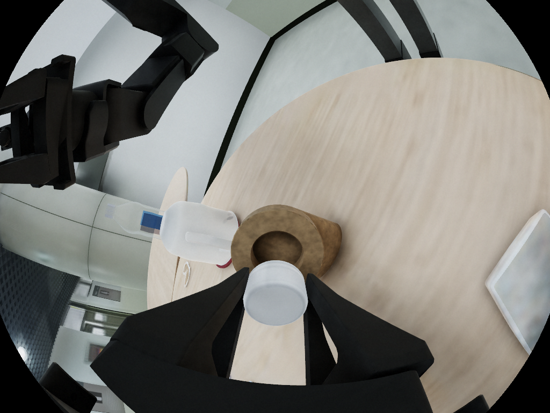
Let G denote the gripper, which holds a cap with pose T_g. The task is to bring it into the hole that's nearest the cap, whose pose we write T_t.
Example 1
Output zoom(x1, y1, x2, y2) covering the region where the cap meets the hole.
zoom(210, 200, 340, 330)
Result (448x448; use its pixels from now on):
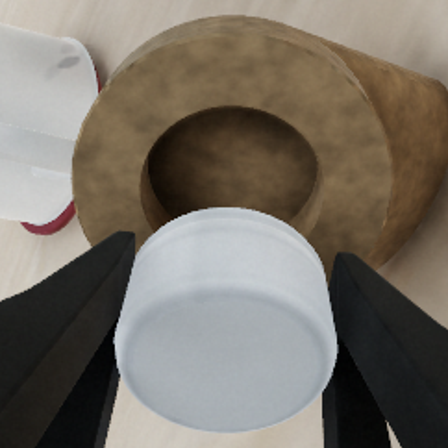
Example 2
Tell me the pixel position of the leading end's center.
(227, 281)
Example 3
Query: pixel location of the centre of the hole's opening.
(231, 193)
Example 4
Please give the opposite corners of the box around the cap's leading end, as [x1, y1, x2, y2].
[135, 202, 320, 348]
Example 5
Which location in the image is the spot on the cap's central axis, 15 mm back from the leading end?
(225, 339)
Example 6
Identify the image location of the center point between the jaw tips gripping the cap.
(232, 275)
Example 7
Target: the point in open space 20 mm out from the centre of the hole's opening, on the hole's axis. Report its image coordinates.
(230, 246)
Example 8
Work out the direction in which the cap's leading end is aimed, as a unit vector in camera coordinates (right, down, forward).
[0.02, -0.27, 0.96]
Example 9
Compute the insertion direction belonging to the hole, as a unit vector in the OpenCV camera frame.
[0.02, -0.20, 0.98]
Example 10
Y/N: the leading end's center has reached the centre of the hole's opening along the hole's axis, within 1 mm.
no
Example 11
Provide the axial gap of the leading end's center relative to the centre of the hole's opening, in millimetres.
18.1
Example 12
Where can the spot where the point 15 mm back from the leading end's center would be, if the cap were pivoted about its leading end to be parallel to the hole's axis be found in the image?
(225, 334)
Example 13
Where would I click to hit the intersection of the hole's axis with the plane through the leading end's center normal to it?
(230, 240)
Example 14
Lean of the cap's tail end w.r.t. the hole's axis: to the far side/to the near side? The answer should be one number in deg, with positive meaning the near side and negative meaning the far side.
-4
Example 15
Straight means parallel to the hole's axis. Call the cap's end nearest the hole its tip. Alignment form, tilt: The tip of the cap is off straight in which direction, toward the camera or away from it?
The tip is off straight by 4° toward the camera.
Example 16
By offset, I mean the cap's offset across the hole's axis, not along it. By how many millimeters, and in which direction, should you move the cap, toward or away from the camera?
8.0 mm toward the camera
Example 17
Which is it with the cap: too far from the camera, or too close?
Too far from the camera, 8.0 mm.
